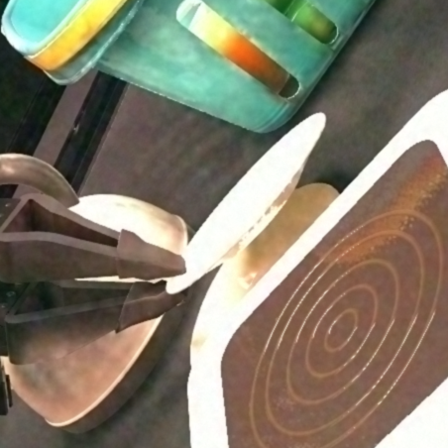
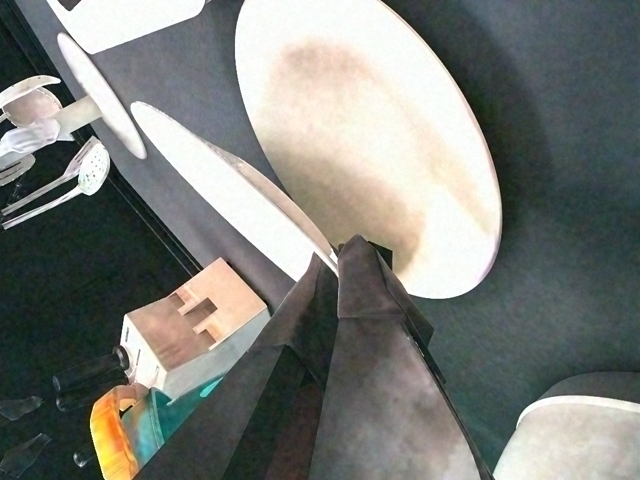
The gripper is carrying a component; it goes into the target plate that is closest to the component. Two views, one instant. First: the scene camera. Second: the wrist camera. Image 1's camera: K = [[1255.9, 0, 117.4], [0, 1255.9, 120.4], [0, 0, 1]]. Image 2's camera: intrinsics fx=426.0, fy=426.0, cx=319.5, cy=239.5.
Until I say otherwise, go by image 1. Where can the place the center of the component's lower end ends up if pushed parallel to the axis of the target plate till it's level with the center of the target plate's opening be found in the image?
[291, 237]
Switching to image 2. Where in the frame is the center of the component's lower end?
[275, 208]
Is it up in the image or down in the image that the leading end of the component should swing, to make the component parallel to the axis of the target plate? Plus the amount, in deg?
Down, 10.8 degrees
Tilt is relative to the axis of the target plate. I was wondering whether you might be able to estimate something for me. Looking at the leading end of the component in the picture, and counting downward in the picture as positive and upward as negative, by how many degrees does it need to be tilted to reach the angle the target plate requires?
+10.8°
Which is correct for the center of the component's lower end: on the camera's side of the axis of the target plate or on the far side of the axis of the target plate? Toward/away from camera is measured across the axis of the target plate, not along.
Far side
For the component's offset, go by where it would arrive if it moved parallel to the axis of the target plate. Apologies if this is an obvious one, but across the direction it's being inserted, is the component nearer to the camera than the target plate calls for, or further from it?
further
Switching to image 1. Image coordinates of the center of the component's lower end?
[260, 216]
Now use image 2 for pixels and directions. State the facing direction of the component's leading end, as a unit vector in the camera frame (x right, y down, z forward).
[0.65, -0.73, 0.19]
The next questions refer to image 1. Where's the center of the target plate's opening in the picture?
[262, 281]
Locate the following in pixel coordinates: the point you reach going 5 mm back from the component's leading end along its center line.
[251, 208]
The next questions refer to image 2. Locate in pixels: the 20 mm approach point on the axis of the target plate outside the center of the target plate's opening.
[289, 202]
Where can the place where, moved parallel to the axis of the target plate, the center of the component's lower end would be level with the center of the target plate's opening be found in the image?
[314, 180]
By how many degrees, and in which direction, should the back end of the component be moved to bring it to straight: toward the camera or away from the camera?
8.0°, toward the camera
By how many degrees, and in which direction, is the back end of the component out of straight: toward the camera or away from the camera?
8.0°, away from the camera
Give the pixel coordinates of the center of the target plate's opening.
[342, 163]
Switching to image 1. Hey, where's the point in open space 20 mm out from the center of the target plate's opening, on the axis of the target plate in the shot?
[225, 256]
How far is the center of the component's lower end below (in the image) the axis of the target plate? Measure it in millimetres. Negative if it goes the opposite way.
-22.1
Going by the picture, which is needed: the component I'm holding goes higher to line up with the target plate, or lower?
lower
